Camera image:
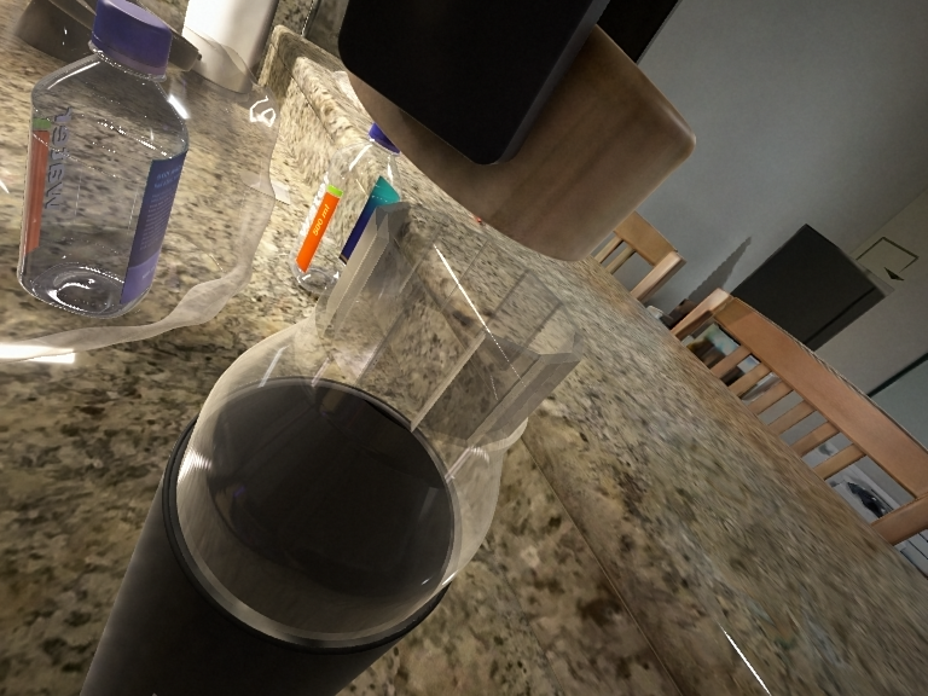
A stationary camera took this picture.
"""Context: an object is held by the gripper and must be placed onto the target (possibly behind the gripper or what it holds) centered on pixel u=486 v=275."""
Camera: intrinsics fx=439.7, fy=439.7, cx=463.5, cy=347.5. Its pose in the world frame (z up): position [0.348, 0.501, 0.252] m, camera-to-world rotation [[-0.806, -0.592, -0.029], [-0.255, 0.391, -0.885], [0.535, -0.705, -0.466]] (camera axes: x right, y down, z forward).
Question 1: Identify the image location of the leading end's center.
(479, 159)
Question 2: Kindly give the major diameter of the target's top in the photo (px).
250
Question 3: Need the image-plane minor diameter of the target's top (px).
82
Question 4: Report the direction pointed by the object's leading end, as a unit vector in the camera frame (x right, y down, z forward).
[-0.58, 0.61, 0.54]
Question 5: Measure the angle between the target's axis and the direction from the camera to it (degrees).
72
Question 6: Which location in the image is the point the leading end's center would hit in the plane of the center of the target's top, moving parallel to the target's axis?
(438, 227)
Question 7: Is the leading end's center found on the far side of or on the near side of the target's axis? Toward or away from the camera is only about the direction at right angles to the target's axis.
Far side
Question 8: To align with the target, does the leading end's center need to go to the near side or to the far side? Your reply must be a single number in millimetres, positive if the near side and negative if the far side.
7.0
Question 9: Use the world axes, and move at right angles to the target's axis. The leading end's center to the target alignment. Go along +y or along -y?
+y
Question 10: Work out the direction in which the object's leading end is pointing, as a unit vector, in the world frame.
[0.09, -0.09, -0.99]
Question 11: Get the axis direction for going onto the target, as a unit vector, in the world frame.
[0.00, 0.00, -1.00]
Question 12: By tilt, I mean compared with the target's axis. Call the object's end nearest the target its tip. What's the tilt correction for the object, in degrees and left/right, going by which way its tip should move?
5° right
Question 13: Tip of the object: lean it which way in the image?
Right
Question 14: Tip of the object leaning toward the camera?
No
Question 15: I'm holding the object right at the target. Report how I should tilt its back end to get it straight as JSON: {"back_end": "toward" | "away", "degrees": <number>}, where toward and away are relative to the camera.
{"back_end": "away", "degrees": 6}
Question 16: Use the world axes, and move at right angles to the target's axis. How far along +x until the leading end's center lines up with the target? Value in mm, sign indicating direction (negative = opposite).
-12.7
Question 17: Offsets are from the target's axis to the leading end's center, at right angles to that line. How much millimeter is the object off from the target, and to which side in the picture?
12.0 mm to the left
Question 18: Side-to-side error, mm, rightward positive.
-12.0 mm
